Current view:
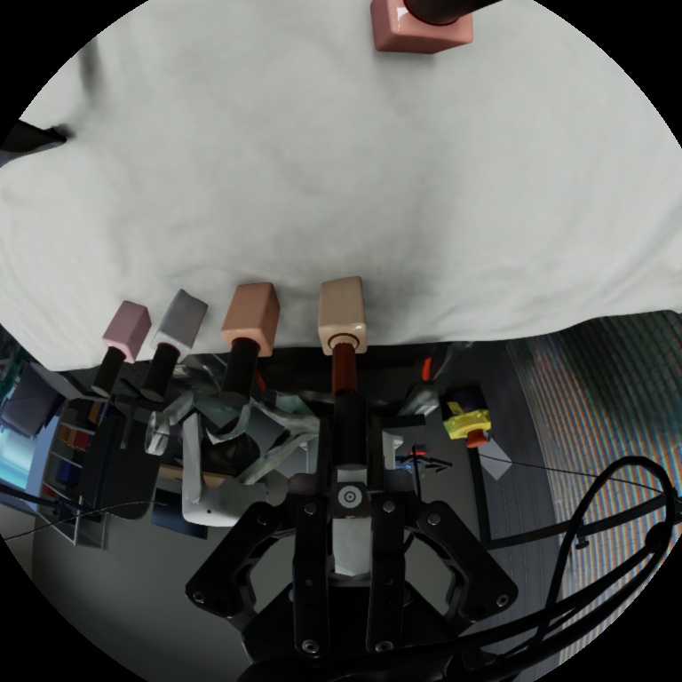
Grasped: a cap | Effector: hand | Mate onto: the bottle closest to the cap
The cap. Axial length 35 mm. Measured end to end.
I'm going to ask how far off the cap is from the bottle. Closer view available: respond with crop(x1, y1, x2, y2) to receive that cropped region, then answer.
crop(280, 370, 400, 490)
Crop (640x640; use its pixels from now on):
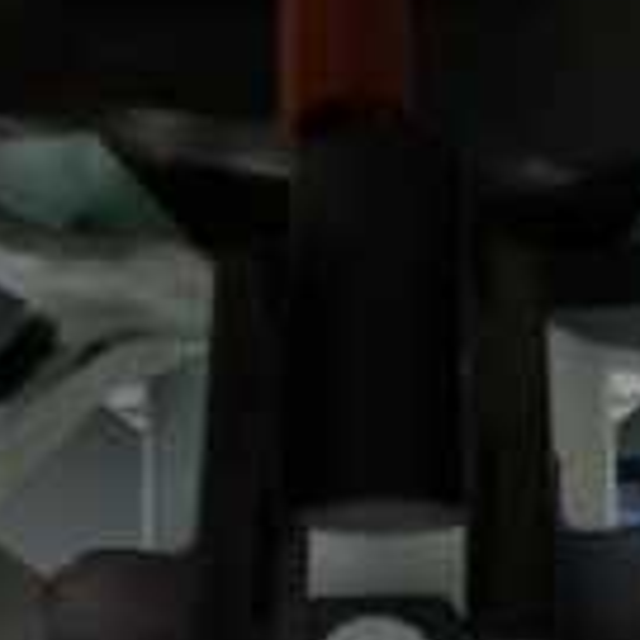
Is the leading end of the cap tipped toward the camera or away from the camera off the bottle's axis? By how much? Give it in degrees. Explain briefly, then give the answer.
If it were straight, the cap would be seen about 65° from end-on
It's seen about 65° from end-on
Its tail end leans 65 - 65 = 0°
=> 0°
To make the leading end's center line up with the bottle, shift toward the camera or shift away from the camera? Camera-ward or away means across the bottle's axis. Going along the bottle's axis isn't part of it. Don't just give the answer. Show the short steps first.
Leading end at (380, 163), bottle at (346, 125)
Gap along the axis ≈ 2.5 mm
Pushed straight on, it lands at (379, 139)
Its miss has a component of 14.8 px away from the camera
Scale that way ≈ 4.66 px/mm
Offset = 14.8 / 4.66 = 3.2 mm
=> Toward
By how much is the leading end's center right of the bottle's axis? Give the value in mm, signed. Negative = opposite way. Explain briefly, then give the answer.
Leading end at (380, 163), bottle at (346, 125)
Gap along the axis ≈ 2.5 mm
Pushed straight on, it lands at (379, 139)
Its miss has a component of 32.9 px right
Scale that way ≈ 10.47 px/mm
Offset = 32.9 / 10.47 = 3.1 mm
=> 3.1
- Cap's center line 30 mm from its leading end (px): (383, 469)
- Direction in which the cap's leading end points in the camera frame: [0.01, -0.79, 0.61]
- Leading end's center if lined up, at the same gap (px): (346, 149)
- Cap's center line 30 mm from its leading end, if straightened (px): (389, 468)
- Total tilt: 1°
